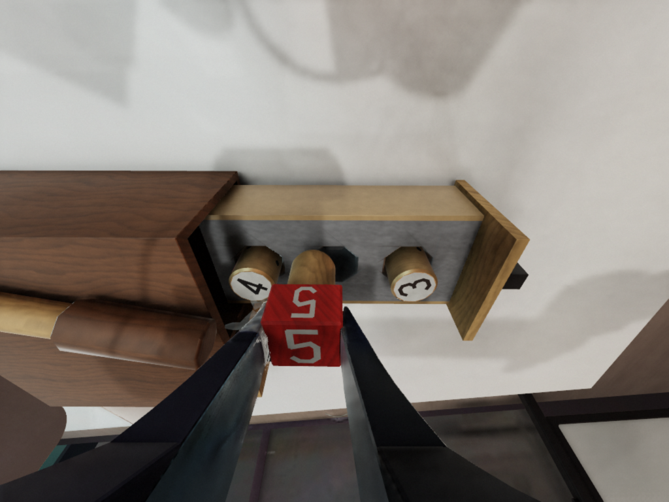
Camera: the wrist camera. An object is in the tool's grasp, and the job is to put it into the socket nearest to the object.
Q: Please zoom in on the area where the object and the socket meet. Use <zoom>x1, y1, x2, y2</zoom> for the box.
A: <zoom>220, 190, 410, 380</zoom>
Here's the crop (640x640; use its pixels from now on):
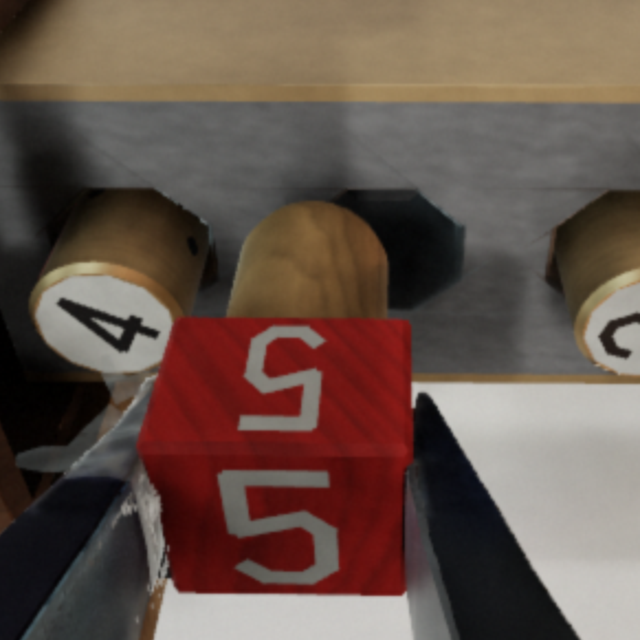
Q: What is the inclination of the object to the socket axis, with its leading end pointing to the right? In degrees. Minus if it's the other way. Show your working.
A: Leading end at (316,251)
50 mm back along its center line: (283,523)
If it were straight, that would be at (286,525)
The difference has a component of 2.8 px to the left
At about 8.5 px/mm, that's 2.8 / 8.5 = 0.3 mm
Its tail end leans asin(0.3 / 50) = 0° that way
Answer: 0
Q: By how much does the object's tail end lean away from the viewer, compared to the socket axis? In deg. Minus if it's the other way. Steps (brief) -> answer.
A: Leading end at (316,251)
50 mm back along its center line: (283,523)
If it were straight, that would be at (286,525)
The difference has a component of 1.8 px toward the viewer
At about 4.85 px/mm, that's 1.8 / 4.85 = 0.4 mm
Its tail end leans asin(0.4 / 50) = 0° that way
Answer: 0
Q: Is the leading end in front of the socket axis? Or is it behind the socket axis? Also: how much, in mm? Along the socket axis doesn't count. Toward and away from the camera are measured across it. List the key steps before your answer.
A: Leading end at (316,251), socket at (381,254)
Gap along the axis ≈ 7.4 mm
Pushed straight in, it lands at (319,223)
Its miss has a component of 27.3 px toward the viewer
Scale that way ≈ 4.43 px/mm
Offset = 27.3 / 4.43 = 6.2 mm
Answer: 6.2 mm in front
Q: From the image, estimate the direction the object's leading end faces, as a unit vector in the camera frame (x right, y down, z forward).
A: [0.01, -0.59, 0.80]
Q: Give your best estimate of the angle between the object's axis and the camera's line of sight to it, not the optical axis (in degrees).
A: 40
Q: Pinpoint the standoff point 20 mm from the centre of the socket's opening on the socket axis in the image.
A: (380,336)
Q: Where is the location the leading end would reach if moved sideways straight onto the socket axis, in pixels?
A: (381,283)
